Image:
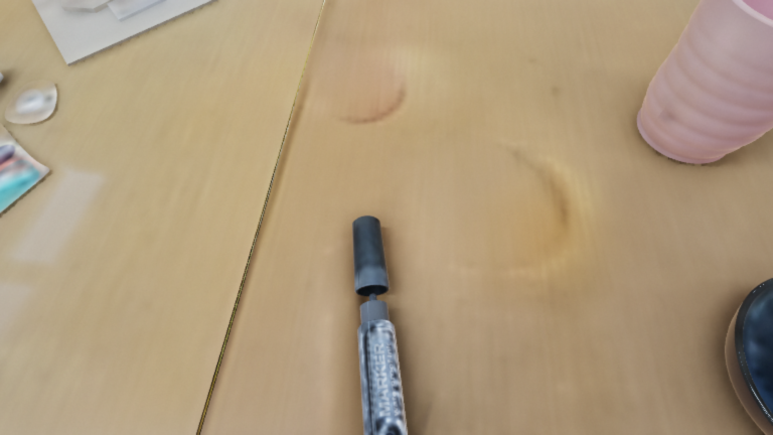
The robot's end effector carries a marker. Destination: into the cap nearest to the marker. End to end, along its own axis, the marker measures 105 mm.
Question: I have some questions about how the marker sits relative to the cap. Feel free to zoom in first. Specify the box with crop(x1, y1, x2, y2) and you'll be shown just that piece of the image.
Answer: crop(290, 240, 440, 390)
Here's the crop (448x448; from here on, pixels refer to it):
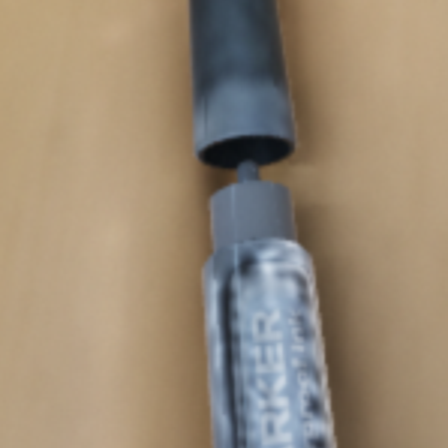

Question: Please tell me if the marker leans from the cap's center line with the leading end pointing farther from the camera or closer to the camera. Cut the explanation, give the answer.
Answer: farther

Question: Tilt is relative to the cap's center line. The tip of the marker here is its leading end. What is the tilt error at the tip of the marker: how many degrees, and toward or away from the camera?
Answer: 6° away from the camera

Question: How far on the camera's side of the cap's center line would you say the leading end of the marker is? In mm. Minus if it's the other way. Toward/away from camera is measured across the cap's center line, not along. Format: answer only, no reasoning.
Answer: 0.6

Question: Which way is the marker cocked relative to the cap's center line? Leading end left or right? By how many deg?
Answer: 0 degrees

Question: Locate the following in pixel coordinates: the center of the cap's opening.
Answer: [246, 152]

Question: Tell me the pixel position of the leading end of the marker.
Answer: [247, 161]

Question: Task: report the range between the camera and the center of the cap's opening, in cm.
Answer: 22.5 cm

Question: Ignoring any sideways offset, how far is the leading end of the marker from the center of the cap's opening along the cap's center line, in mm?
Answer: 1.9 mm

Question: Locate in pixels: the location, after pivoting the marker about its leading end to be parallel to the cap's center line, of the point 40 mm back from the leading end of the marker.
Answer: [269, 393]

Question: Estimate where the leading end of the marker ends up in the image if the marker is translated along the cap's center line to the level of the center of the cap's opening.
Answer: [246, 151]
